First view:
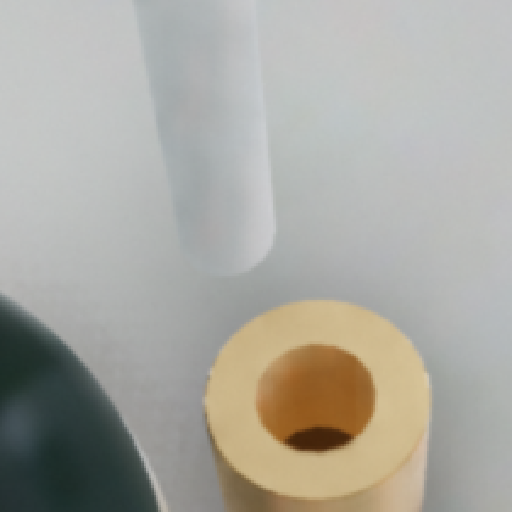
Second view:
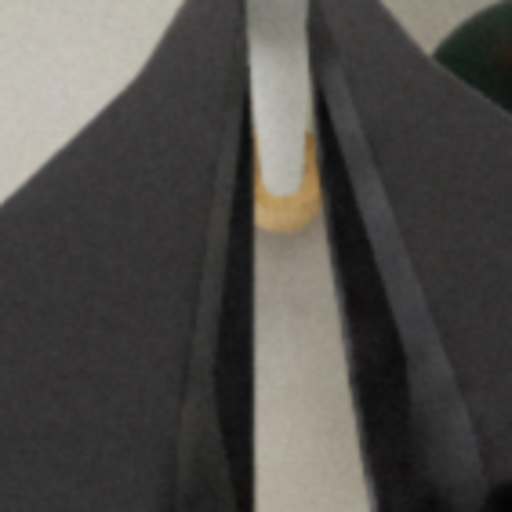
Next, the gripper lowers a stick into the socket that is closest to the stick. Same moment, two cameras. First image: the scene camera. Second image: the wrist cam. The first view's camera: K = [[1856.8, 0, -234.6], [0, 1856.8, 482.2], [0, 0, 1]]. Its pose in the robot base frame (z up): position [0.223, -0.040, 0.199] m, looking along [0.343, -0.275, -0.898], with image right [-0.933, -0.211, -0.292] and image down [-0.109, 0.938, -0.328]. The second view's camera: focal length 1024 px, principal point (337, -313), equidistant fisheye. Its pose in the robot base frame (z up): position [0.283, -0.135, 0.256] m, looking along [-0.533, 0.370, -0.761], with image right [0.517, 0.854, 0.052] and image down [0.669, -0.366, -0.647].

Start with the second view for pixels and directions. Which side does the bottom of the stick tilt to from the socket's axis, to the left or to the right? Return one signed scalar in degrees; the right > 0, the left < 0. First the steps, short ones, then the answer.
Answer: Bottom at (282, 178)
50 mm back along its center line: (280, 108)
If it were straight, that would be at (283, 107)
The difference has a component of 3.1 px to the left
At about 6.54 px/mm, that's 3.1 / 6.54 = 0.5 mm
Its top leans asin(0.5 / 50) = 1° that way, so its bottom points to the right
Answer: 1
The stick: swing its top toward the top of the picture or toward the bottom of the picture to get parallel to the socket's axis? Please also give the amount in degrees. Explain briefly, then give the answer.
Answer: Bottom at (282, 178)
50 mm back along its center line: (280, 108)
If it were straight, that would be at (283, 107)
The difference has a component of 1.0 px toward the bottom of the picture
At about 6.08 px/mm, that's 1.0 / 6.08 = 0.2 mm
Its top leans asin(0.2 / 50) = 0° that way
Answer: 0°
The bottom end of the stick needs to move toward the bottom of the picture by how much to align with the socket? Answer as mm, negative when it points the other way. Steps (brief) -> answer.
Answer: Bottom at (282, 178), socket at (281, 167)
Gap along the axis ≈ 24.7 mm
Pushed straight in, it lands at (281, 202)
Its miss has a component of 35.4 px toward the bottom of the picture
Scale that way ≈ 4.26 px/mm
Offset = 35.4 / 4.26 = 8.3 mm
Answer: -8.3
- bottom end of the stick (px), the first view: (226, 237)
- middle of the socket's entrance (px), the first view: (315, 397)
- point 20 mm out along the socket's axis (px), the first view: (309, 311)
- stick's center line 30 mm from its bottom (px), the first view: (199, 44)
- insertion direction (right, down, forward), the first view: [0.29, 0.33, 0.90]
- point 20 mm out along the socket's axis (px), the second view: (282, 144)
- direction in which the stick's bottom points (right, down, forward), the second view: [-0.04, 0.64, 0.76]
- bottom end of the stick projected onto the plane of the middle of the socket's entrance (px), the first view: (244, 351)
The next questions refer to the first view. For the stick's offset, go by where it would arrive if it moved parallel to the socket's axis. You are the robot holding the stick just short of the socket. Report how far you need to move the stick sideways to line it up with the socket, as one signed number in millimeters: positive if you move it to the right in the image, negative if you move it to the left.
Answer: +6.1 mm
